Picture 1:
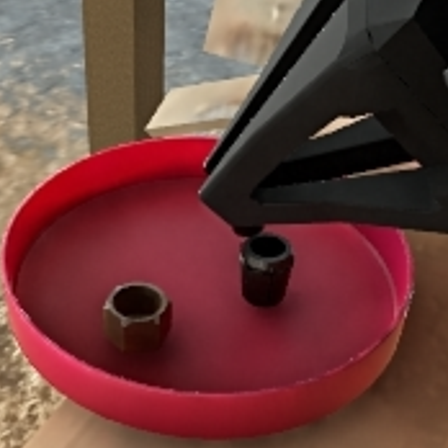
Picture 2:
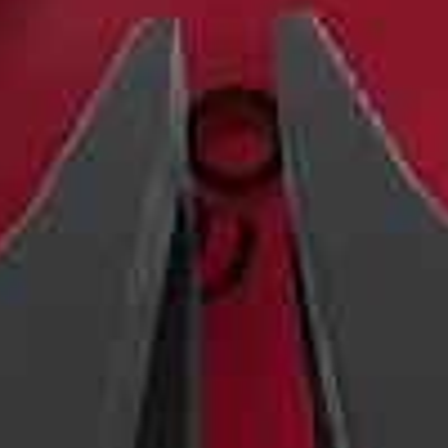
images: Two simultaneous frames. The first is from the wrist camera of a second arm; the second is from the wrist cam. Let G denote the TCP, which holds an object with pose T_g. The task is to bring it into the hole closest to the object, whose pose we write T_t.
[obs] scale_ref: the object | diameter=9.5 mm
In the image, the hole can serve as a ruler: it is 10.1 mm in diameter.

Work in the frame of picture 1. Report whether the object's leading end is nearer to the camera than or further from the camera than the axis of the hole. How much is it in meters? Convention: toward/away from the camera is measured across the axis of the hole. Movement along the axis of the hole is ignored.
0.0058 m further
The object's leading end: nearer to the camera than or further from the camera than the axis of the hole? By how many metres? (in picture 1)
0.0058 m further
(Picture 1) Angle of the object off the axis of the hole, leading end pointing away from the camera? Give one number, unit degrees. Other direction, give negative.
11
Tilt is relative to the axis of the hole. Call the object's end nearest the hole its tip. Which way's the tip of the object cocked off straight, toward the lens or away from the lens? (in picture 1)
Away
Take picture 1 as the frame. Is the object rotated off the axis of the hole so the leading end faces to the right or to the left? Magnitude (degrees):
13 degrees right
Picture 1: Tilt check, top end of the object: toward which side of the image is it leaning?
Left
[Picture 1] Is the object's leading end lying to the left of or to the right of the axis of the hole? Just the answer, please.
left
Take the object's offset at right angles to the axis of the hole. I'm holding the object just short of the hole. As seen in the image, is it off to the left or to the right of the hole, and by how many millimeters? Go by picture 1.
To the left, 6.0 mm
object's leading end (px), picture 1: (248, 225)
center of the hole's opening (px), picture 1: (267, 246)
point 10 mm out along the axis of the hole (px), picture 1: (270, 218)
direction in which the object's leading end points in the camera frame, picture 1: [0.24, 0.65, 0.72]
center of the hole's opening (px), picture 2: (185, 236)
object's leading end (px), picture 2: (243, 169)
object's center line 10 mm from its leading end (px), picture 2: (238, 149)
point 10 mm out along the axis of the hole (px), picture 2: (200, 243)
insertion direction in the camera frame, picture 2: [-0.22, 0.03, 0.98]
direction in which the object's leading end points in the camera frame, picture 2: [0.00, 0.23, 0.97]
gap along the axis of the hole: 0.0024 m
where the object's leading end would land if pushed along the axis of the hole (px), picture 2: (239, 168)
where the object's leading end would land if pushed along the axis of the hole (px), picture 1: (248, 232)
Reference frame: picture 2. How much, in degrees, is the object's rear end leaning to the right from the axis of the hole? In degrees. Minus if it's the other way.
-12
